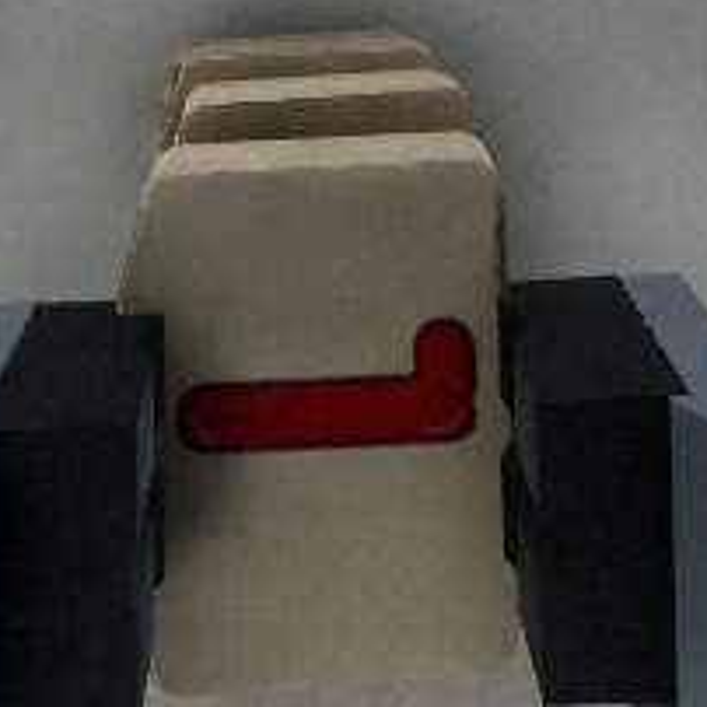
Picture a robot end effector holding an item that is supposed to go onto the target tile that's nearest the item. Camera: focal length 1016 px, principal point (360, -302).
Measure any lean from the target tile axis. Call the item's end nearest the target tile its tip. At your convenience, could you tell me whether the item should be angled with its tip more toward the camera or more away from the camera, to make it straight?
Away
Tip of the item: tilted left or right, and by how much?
Right by 5°
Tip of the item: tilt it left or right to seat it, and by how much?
Left by 5°
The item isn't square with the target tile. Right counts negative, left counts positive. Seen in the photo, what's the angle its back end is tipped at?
5°
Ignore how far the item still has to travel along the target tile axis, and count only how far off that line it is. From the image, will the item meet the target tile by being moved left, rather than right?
No
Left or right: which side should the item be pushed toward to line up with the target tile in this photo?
right
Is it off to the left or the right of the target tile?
left
